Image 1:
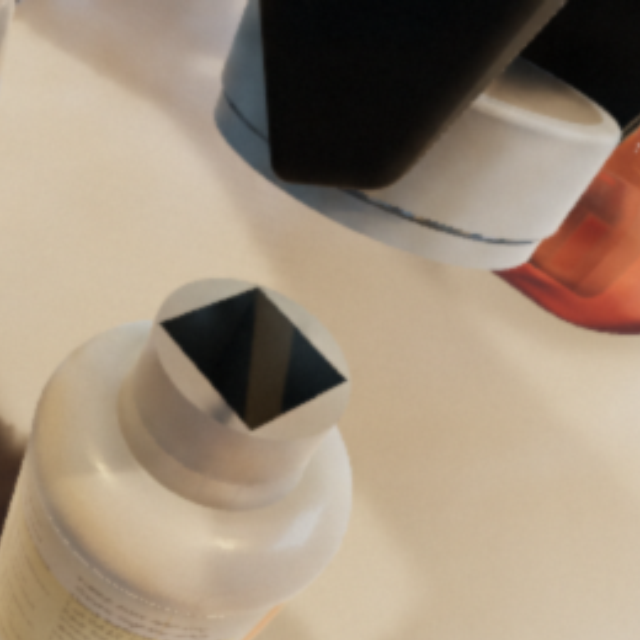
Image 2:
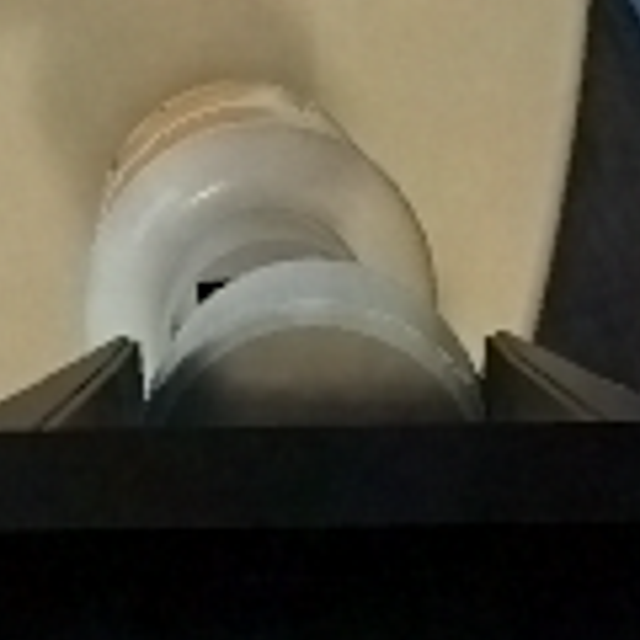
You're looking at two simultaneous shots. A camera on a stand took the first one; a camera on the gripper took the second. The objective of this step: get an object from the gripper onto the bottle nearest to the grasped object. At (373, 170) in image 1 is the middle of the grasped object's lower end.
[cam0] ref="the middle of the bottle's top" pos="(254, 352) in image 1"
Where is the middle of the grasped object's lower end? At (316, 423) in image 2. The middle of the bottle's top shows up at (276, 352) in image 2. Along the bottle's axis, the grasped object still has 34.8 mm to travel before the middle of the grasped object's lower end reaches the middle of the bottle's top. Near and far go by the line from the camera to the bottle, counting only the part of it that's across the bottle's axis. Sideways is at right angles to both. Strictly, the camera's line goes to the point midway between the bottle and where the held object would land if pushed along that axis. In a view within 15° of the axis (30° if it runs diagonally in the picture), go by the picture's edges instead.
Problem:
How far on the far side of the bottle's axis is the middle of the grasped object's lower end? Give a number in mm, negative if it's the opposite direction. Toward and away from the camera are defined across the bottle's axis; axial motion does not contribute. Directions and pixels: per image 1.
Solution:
-3
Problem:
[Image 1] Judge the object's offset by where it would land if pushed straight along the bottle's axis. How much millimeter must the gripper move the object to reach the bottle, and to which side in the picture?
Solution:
1 mm to the left
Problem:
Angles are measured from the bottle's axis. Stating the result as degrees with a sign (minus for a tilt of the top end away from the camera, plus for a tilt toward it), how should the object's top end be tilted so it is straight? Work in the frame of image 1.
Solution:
+10°
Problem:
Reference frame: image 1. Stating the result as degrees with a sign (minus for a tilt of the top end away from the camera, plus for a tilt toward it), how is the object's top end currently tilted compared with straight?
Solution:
-10°
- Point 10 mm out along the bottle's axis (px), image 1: (282, 305)
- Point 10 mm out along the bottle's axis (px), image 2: (283, 375)
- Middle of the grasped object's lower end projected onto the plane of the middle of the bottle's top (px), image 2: (287, 334)
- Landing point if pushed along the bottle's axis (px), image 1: (256, 366)
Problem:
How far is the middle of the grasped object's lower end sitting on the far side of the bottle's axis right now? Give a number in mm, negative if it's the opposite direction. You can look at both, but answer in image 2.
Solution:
-2
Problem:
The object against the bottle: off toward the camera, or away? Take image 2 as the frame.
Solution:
toward the camera
